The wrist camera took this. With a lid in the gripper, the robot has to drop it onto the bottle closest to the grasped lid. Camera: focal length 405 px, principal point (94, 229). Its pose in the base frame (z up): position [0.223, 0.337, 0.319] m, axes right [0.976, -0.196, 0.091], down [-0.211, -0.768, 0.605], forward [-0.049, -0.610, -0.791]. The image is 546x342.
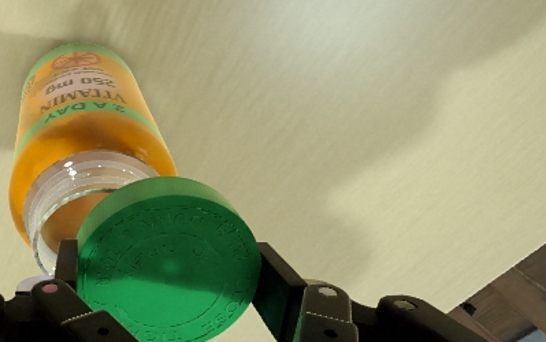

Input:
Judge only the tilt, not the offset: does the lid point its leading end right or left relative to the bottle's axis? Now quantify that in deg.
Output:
1° right

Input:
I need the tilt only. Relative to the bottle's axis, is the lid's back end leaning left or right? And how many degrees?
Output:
1° left

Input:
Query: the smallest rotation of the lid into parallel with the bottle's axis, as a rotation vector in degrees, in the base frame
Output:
[10, 1, 0]

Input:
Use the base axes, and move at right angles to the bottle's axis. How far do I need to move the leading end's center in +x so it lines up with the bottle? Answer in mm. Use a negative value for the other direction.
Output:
-23

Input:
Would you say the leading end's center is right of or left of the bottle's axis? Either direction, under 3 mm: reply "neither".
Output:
right

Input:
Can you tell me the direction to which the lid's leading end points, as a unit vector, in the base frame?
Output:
[0.03, -0.18, -0.98]

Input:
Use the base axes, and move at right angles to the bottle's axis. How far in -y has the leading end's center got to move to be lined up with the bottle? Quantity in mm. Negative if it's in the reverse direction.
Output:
+3

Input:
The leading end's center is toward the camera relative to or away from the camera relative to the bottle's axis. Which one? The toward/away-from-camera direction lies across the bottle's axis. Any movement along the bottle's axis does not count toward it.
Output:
toward

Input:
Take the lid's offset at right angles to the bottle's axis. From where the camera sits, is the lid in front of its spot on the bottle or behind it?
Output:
in front

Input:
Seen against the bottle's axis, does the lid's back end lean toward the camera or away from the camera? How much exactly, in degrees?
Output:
11° toward

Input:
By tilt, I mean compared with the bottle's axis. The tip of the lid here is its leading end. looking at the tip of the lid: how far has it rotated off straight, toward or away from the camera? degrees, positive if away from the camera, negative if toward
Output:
+11°
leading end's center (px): (159, 257)
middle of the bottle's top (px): (102, 247)
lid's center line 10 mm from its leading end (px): (163, 270)
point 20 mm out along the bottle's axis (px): (107, 278)
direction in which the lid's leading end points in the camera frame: [-0.03, -0.46, 0.89]
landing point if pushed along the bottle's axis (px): (150, 232)
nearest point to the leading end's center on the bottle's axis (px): (106, 273)
